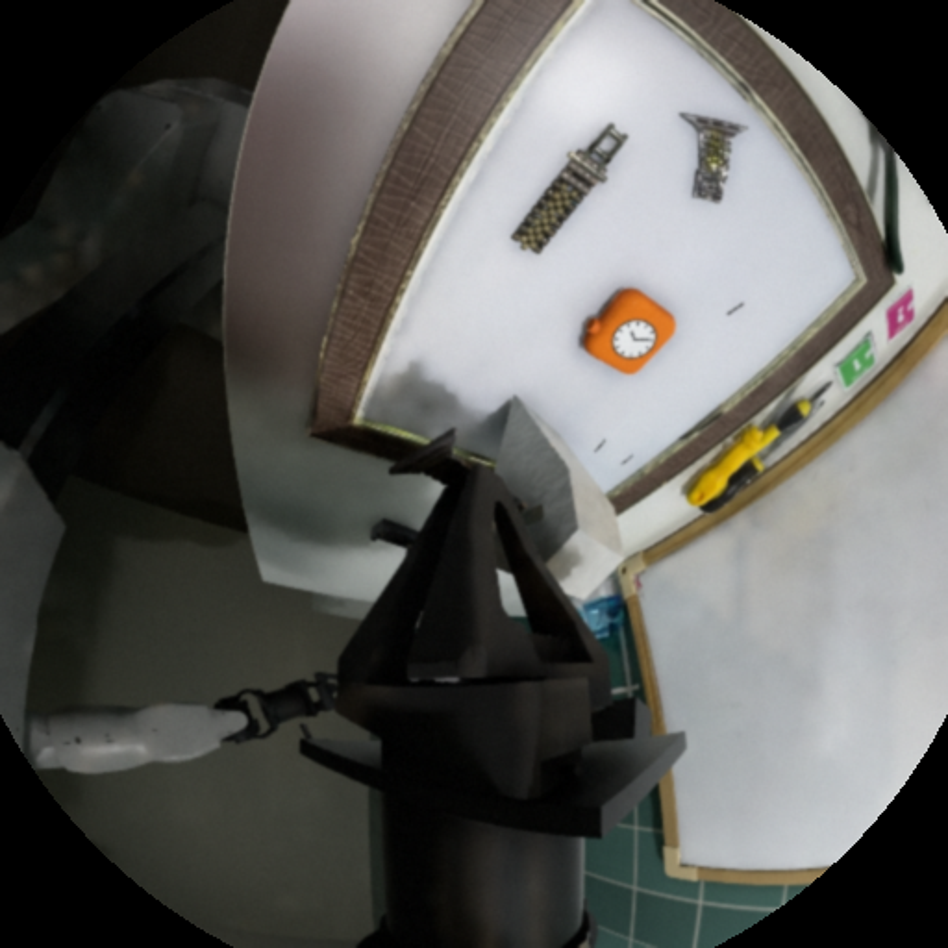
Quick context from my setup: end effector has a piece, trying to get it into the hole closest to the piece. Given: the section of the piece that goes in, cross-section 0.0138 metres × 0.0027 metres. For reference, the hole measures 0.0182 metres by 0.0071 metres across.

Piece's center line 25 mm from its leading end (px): (477, 488)
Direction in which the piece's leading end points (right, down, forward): [0.67, 0.43, 0.61]
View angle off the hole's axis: 43 degrees
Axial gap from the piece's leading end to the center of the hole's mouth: 3.2 mm
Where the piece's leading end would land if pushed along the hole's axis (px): (521, 515)

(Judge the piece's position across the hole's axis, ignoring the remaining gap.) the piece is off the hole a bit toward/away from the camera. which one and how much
away, 3.2 mm

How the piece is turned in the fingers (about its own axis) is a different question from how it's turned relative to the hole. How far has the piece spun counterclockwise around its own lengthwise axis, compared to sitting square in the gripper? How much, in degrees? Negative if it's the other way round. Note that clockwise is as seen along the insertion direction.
-2

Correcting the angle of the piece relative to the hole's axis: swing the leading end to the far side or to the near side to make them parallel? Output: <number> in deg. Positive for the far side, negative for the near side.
-1

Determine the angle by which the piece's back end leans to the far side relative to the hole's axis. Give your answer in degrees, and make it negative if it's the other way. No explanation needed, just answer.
-1
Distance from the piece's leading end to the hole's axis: 3.2 mm
